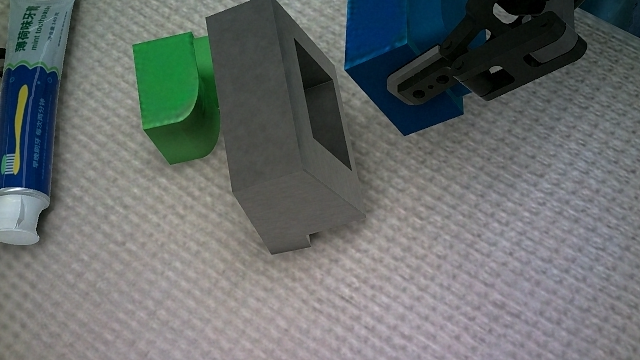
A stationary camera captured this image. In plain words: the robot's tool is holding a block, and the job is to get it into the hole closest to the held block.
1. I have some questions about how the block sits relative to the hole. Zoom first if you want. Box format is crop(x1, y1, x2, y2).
crop(180, 0, 540, 360)
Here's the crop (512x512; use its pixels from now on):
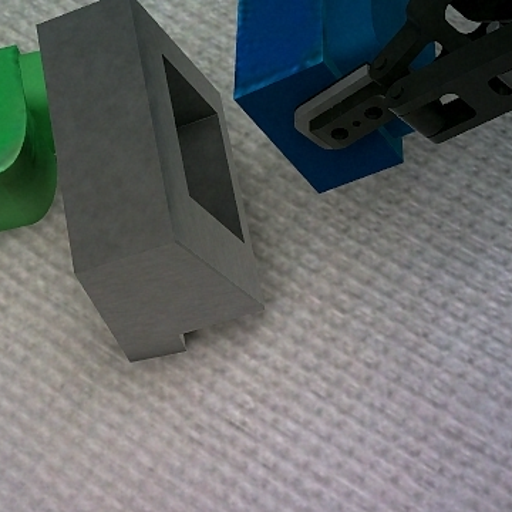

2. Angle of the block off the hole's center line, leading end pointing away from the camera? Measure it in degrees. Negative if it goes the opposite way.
12

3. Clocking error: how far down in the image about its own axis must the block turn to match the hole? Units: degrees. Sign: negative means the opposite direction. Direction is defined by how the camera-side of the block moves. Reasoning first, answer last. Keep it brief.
Across its leading end, its midline runs from x=235, y=40 to x=318, y=136
Matched to the hole, that would run from x=237, y=63 to x=316, y=114
So it's rolled about 20° up in the image
Final answer: 20

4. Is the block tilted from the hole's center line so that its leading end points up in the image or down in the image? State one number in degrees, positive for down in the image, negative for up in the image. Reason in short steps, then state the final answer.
Leading end at x=278, y=90
30 mm back along its center line: x=345, y=62
If it were straight, that would be at x=350, y=65
The difference has a component of 4.5 px up in the image
At about 2.57 px/mm, that's 4.5 / 2.57 = 1.8 mm
Its tail end leans asin(1.8 / 30) = 3° that way, so its leading end points down in the image
Final answer: 3

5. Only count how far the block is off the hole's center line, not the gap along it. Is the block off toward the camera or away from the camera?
toward the camera

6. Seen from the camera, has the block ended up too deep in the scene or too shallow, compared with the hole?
Too shallow

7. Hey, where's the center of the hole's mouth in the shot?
x=204, y=151

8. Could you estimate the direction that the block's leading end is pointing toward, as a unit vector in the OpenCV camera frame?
[-0.83, 0.30, 0.47]

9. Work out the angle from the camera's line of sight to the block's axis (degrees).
68°

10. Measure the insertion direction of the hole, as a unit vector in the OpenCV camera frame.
[-0.92, 0.29, 0.28]

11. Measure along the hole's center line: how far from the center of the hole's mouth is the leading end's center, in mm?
41.6 mm

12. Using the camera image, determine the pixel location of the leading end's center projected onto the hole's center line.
x=296, y=120

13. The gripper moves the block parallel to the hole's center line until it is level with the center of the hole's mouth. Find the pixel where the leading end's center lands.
x=184, y=123
